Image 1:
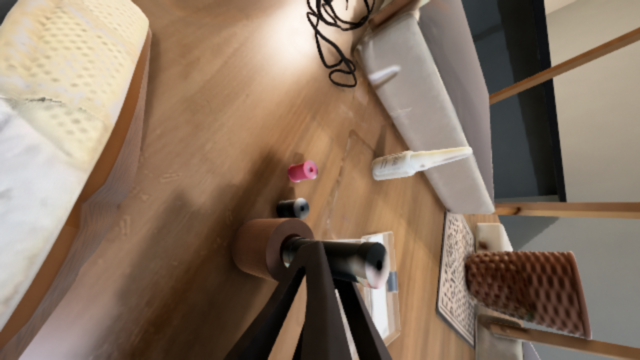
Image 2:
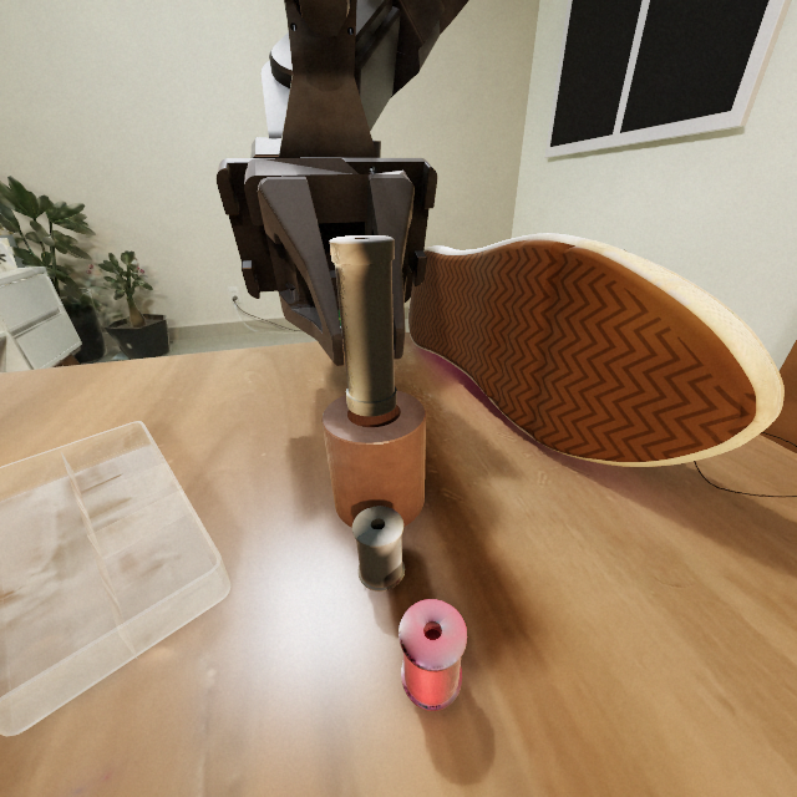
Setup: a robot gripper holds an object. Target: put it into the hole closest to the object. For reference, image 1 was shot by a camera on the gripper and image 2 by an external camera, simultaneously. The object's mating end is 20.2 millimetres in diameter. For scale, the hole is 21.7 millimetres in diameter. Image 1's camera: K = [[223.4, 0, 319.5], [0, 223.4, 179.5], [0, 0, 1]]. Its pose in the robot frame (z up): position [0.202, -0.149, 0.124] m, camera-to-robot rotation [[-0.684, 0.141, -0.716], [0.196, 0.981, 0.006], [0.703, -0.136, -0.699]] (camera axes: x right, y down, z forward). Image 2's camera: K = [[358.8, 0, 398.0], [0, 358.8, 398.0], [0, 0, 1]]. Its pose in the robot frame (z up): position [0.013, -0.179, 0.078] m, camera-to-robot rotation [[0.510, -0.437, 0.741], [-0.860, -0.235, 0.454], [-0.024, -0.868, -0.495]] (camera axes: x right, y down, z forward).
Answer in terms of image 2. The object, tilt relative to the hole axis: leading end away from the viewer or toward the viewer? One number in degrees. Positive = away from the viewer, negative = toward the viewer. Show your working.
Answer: If it were straight, the object would be seen about 60° from end-on
It's seen about 60° from end-on
Its back end leans 60 - 60 = 0°
Answer: 0

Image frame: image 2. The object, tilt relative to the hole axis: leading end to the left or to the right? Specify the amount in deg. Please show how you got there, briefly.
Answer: Leading end at x=372, y=404
50 mm back along its center line: x=364, y=277
If it were straight, that would be at x=363, y=277
The difference has a component of 1.1 px to the right
At about 2.97 px/mm, that's 1.1 / 2.97 = 0.4 mm
Its back end leans asin(0.4 / 50) = 0° that way
Answer: 0°
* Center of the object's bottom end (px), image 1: x=295, y=253
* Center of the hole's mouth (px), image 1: x=293, y=250
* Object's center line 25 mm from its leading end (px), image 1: x=322, y=257
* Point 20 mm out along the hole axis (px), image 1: x=313, y=253
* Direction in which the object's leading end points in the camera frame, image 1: [-0.70, 0.14, 0.70]
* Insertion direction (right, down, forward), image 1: [-0.70, 0.14, 0.70]
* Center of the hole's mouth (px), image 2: x=373, y=412
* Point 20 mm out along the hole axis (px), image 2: x=370, y=367
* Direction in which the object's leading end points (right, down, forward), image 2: [0.02, 0.87, 0.50]
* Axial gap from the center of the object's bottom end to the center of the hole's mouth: 2.8 mm
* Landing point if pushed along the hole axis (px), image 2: x=372, y=410
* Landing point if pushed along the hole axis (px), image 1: x=292, y=252
